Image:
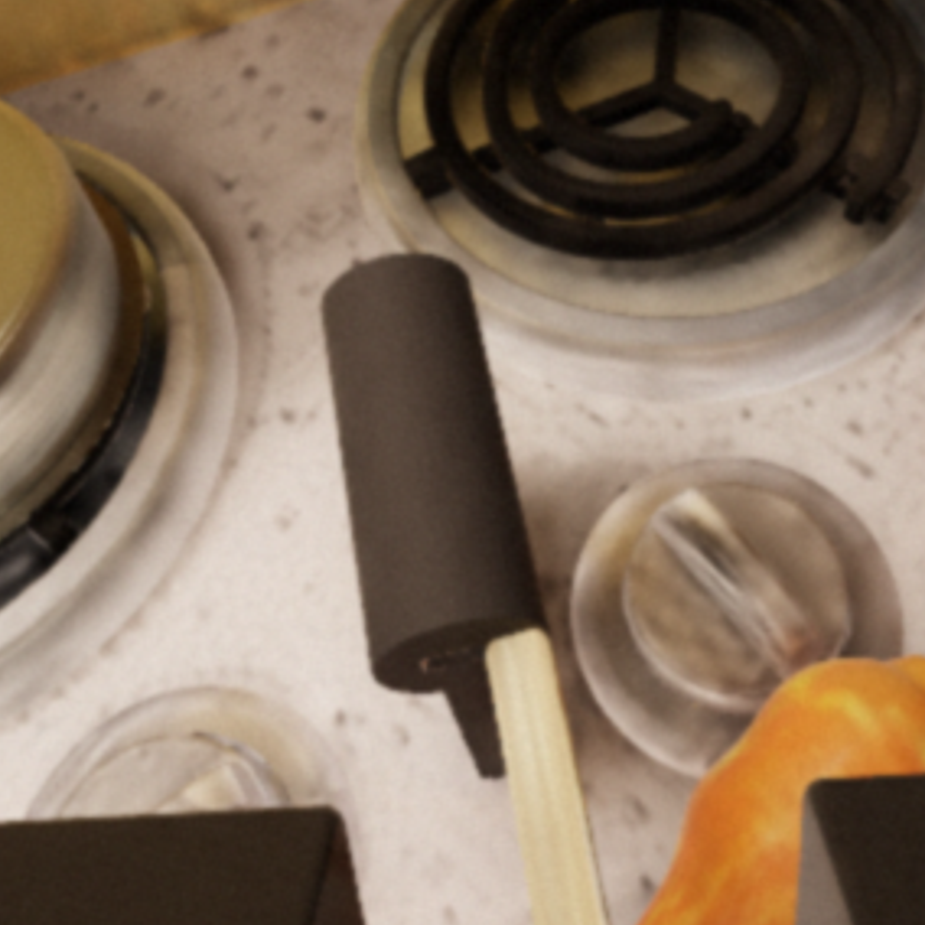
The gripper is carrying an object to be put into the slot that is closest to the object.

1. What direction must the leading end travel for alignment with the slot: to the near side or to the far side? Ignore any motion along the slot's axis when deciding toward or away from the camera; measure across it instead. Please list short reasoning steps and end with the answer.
Leading end at (516, 638), slot at (461, 656)
Gap along the axis ≈ 0.7 mm
Pushed straight in, it lands at (515, 632)
Its miss has a component of 11.0 px to the near side
Scale that way ≈ 2.98 px/mm
Offset = 11.0 / 2.98 = 3.7 mm
So: far side
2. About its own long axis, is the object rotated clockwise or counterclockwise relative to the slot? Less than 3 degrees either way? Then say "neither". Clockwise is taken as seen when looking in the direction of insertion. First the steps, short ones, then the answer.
Across its leading end, its midline runs from (485, 646) to (547, 629)
Matched to the slot, that would run from (485, 645) to (548, 631)
So it's rolled about 8° counterclockwise
So: counterclockwise
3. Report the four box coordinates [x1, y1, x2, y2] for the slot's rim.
[423, 642, 499, 671]
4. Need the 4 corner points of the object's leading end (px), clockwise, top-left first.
(483, 643), (545, 625), (549, 633), (488, 650)
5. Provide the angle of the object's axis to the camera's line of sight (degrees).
70
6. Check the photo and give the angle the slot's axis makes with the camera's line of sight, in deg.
70
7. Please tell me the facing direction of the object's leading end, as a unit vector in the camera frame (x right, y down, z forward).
[-0.20, -0.74, 0.65]
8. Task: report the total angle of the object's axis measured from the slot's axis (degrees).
1
